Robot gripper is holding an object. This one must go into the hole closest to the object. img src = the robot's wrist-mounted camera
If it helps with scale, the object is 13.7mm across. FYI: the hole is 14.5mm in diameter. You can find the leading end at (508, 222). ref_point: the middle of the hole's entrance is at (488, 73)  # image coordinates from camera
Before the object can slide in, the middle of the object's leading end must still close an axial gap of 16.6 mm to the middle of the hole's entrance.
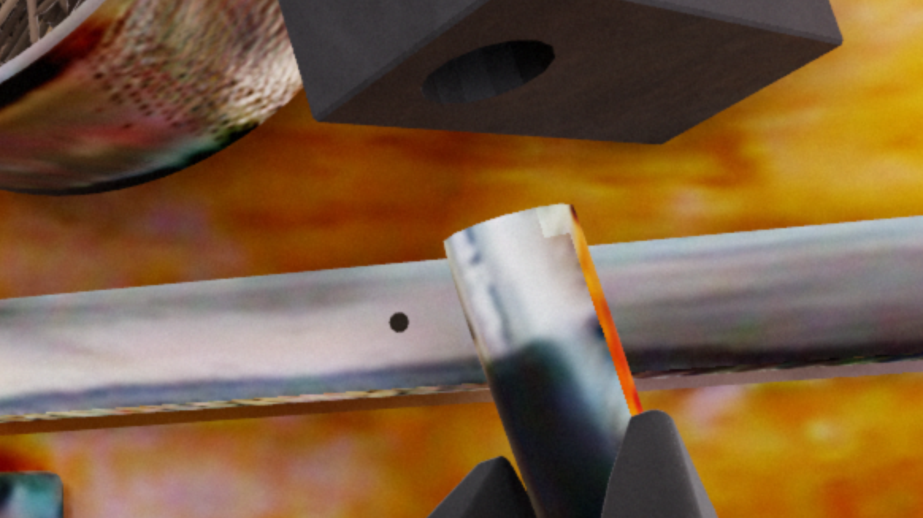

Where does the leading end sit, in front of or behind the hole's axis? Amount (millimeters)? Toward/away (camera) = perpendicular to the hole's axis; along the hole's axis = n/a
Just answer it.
in front, 4 mm
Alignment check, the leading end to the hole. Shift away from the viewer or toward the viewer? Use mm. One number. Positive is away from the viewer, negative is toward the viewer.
4
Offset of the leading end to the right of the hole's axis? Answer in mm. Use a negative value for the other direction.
-3
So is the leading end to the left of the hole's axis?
yes
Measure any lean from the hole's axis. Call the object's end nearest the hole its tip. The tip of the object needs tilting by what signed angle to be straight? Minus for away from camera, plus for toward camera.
-5°
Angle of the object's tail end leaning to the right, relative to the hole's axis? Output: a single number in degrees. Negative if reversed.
0
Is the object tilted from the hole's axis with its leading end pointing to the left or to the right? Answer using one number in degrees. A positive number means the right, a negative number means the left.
0
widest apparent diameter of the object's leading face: 135 px
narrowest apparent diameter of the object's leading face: 22 px
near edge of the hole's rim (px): (480, 47)
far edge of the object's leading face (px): (511, 232)
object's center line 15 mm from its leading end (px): (555, 368)
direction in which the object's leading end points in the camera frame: [-0.31, -0.95, 0.06]
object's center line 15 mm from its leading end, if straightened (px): (554, 368)
